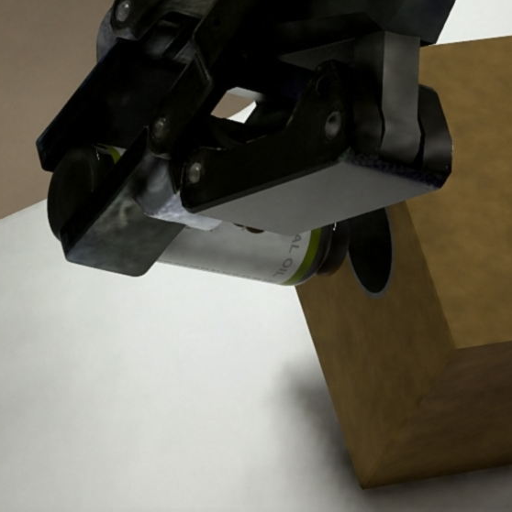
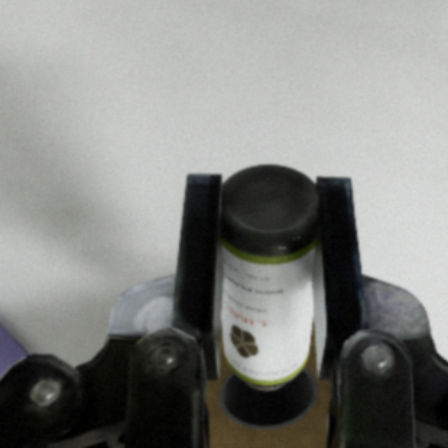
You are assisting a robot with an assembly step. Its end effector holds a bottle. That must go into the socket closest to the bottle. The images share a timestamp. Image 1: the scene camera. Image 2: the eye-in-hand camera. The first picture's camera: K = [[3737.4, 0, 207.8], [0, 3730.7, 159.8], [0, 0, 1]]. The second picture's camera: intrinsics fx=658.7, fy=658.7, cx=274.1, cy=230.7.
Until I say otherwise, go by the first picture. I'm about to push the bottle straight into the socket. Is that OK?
No. Tilt the bottle's tail end 15.9° toward the bottom of the picture and 12.8° away from the viewer, pivoting on its leading end. Then push it straight in.
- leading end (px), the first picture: (329, 242)
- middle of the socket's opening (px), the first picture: (367, 235)
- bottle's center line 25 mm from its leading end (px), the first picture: (240, 225)
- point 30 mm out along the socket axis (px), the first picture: (248, 252)
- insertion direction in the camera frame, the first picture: [0.93, -0.12, 0.35]
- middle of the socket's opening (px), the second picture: (268, 391)
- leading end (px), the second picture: (266, 365)
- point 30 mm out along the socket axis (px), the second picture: (259, 309)
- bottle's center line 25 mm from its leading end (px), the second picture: (267, 318)
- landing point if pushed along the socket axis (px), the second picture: (268, 390)
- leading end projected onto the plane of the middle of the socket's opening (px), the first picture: (367, 237)

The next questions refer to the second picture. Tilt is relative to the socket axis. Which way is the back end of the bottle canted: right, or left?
It's canted right.

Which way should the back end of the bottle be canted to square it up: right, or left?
It should be canted left.
